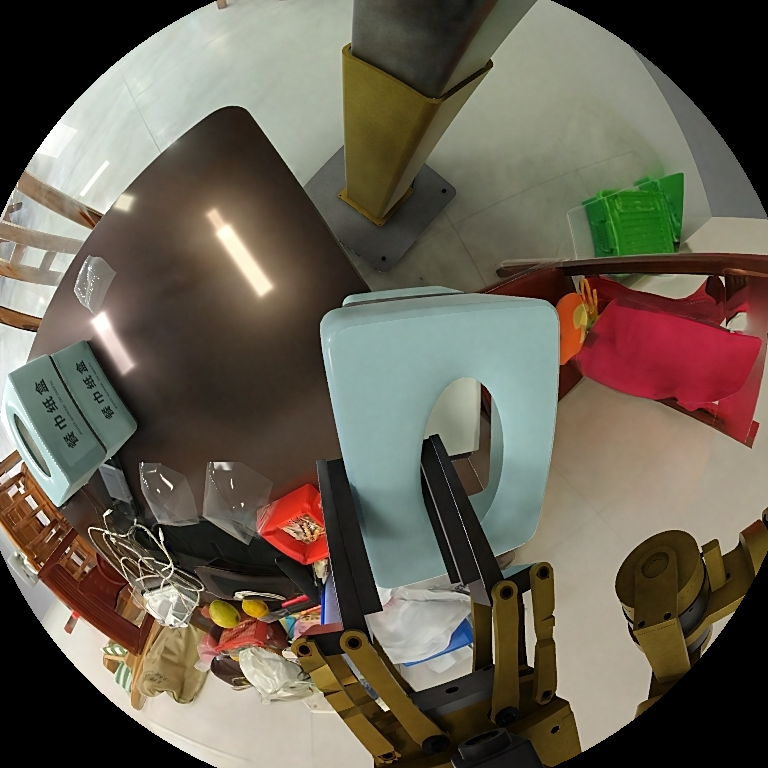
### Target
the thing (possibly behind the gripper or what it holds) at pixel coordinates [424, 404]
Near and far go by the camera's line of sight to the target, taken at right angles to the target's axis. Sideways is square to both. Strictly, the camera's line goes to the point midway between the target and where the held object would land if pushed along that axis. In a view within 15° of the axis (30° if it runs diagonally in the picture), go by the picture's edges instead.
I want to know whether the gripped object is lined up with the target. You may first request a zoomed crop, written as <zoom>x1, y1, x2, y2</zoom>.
<zoom>260, 240, 560, 540</zoom>
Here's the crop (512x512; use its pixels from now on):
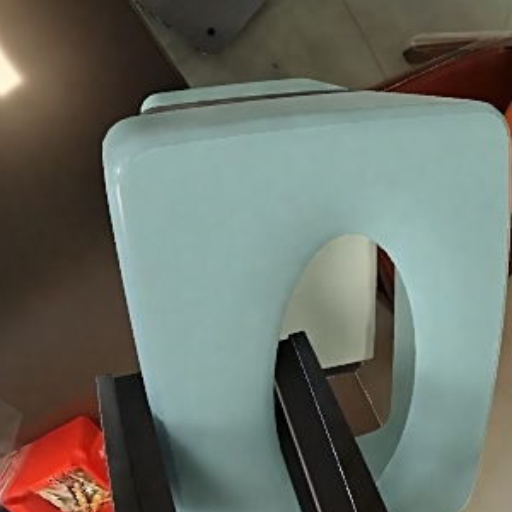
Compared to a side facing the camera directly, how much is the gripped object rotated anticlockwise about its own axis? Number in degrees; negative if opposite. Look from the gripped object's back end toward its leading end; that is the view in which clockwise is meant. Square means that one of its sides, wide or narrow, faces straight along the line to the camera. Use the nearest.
-32
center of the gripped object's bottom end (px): [277, 307]
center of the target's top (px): [280, 281]
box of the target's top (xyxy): [155, 152, 377, 393]
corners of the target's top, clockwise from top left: [155, 179], [377, 152], [374, 359], [189, 393]
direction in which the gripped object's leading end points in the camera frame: [-0.19, -0.25, 0.95]
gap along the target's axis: 19.4 mm
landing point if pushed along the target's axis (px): [266, 288]
